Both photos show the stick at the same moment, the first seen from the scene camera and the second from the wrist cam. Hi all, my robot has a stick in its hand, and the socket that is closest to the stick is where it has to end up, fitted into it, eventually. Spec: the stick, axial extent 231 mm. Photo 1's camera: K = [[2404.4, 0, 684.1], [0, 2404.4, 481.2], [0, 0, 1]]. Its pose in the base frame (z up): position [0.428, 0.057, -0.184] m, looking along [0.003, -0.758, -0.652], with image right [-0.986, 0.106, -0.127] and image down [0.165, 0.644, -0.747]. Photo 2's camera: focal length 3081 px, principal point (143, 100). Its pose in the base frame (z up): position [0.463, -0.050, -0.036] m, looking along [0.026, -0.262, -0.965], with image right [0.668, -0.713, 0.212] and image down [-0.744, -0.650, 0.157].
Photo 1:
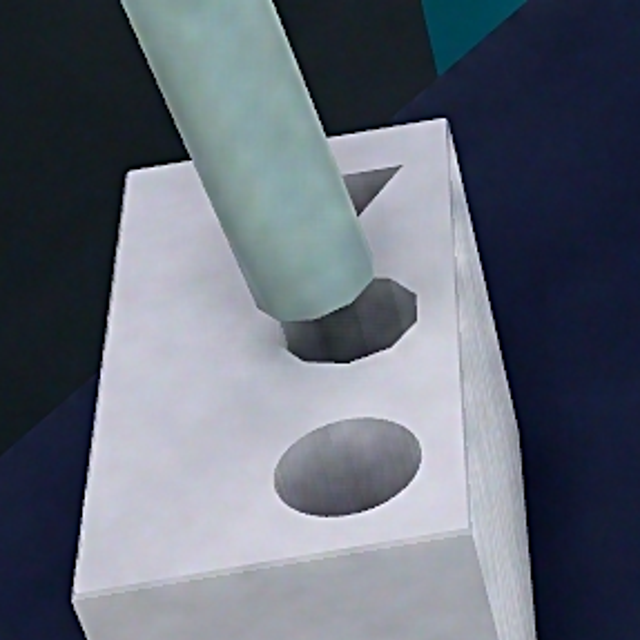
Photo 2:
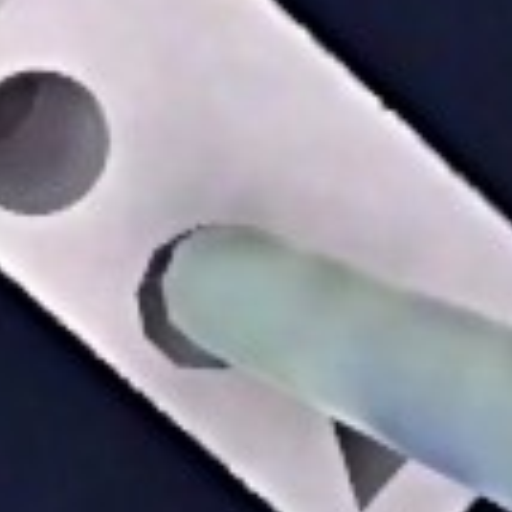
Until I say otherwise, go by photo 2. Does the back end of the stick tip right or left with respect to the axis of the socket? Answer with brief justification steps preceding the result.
Leading end at (223, 285)
50 mm back along its center line: (410, 369)
If it were straight, that would be at (366, 415)
The difference has a component of 44.0 px right
At about 11.59 px/mm, that's 44.0 / 11.59 = 3.8 mm
Its back end leans asin(3.8 / 50) = 4° that way, so its leading end points left
=> Right
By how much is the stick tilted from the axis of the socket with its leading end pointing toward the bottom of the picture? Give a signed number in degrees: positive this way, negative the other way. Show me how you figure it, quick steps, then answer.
Leading end at (223, 285)
50 mm back along its center line: (410, 369)
If it were straight, that would be at (366, 415)
The difference has a component of 42.1 px toward the top of the picture
At about 11.71 px/mm, that's 42.1 / 11.71 = 3.6 mm
Its back end leans asin(3.6 / 50) = 4° that way, so its leading end points toward the bottom of the picture
=> 4
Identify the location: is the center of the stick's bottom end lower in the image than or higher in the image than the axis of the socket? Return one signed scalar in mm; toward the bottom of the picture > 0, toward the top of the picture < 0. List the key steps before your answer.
Leading end at (223, 285), socket at (209, 297)
Gap along the axis ≈ 6.7 mm
Pushed straight in, it lands at (208, 271)
Its miss has a component of 26.3 px toward the top of the picture
Scale that way ≈ 9.7 px/mm
Offset = 26.3 / 9.7 = 2.7 mm
=> -2.7
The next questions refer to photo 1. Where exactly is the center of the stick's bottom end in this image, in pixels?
(315, 282)
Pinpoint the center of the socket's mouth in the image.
(347, 319)
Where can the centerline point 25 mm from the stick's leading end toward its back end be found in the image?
(230, 78)
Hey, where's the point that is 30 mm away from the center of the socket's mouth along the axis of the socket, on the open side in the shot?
(280, 74)
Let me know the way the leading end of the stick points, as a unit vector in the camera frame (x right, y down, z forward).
[0.23, 0.73, 0.64]
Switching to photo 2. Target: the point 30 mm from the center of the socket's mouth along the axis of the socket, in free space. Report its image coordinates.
(286, 369)
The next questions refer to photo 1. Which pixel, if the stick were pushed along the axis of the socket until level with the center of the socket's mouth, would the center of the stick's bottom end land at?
(330, 333)
